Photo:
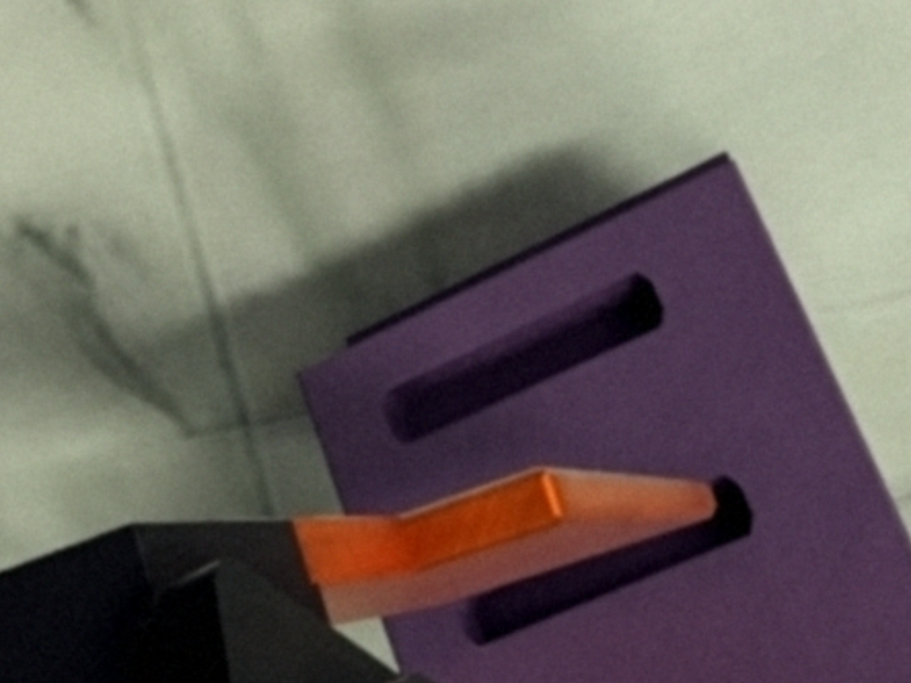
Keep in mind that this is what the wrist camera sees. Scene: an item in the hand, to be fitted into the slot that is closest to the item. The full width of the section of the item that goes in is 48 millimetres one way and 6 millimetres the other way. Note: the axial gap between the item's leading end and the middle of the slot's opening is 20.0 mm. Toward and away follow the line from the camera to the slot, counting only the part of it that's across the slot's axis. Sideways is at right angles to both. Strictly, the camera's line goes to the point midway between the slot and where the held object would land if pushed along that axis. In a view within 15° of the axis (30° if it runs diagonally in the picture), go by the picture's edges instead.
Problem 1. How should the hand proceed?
Swing the item's tail end 8° toward the top of the picture and 5° to the far side, pivoting on its leading end. Roll it 5° counterclockwise, as seen from its tail end. Then push it straight in.
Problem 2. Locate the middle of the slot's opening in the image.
(599, 562)
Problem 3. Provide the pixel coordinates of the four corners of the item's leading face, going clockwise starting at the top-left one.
(425, 571), (708, 477), (721, 514), (436, 606)
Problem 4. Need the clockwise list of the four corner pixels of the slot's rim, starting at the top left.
(449, 592), (733, 470), (759, 530), (470, 650)
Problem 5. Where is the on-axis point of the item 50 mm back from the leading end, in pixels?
(478, 553)
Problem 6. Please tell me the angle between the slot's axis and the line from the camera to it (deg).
15°
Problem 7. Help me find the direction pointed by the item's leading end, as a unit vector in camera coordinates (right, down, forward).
[0.36, 0.01, 0.93]
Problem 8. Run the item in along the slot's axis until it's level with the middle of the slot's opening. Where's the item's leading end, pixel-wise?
(597, 560)
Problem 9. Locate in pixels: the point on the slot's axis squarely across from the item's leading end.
(570, 545)
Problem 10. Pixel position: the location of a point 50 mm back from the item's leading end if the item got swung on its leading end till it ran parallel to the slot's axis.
(472, 489)
